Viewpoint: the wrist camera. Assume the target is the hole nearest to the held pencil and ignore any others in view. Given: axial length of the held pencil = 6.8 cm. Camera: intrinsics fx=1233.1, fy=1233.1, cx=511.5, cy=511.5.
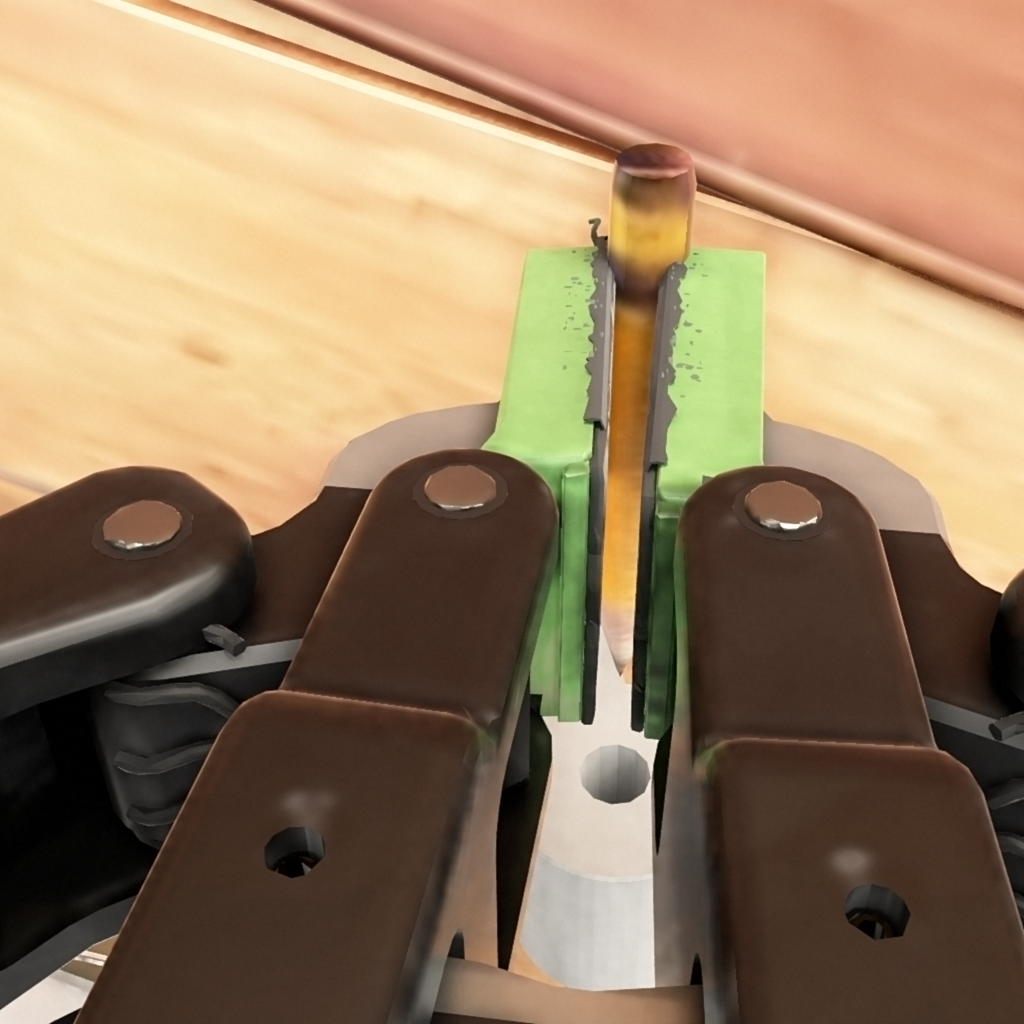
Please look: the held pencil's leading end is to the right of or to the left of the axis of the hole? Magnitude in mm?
0.2 mm right
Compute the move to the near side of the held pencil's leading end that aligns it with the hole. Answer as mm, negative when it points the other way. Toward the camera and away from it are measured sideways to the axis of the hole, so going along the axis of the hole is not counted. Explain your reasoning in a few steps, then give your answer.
Leading end at (620, 676), hole at (614, 773)
Gap along the axis ≈ 9.6 mm
Pushed straight in, it lands at (618, 724)
Its miss has a component of 49.7 px to the far side
Scale that way ≈ 6.71 px/mm
Offset = 49.7 / 6.71 = 7.4 mm
Answer: 7.4
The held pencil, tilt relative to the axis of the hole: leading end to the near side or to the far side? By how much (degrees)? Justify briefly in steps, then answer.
Leading end at (620, 676)
50 mm back along its center line: (641, 337)
If it were straight, that would be at (633, 342)
The difference has a component of 5.9 px to the far side
At about 6.45 px/mm, that's 5.9 / 6.45 = 0.9 mm
Its rear end leans asin(0.9 / 50) = 1° that way, so its leading end points to the near side
Answer: 1 degree to the near side
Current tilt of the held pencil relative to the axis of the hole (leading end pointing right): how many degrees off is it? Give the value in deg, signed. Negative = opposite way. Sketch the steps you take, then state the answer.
Leading end at (620, 676)
50 mm back along its center line: (641, 337)
If it were straight, that would be at (633, 342)
The difference has a component of 8.2 px right
At about 10.79 px/mm, that's 8.2 / 10.79 = 0.8 mm
Its rear end leans asin(0.8 / 50) = 1° that way, so its leading end points left
Answer: -1
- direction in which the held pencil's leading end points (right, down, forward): [0.02, 0.73, 0.69]
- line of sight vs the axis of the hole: 34 degrees
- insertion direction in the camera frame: [0.04, 0.71, 0.70]
